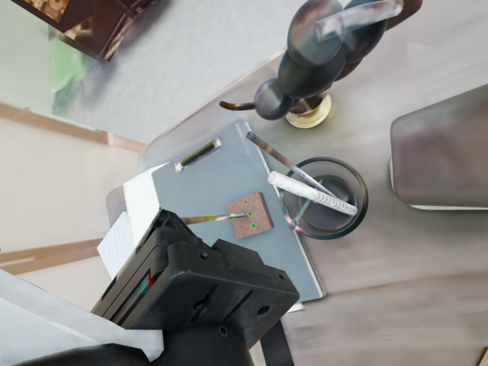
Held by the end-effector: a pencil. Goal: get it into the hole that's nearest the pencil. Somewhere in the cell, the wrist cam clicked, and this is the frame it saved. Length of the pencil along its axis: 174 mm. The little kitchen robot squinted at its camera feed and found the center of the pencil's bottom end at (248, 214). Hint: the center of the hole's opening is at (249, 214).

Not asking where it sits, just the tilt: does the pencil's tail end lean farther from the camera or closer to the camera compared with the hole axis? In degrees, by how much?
0°
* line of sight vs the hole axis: 22°
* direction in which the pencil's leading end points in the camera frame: [0.40, 0.10, 0.91]
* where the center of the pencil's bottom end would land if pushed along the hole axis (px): (250, 213)
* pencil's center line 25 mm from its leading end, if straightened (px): (242, 214)
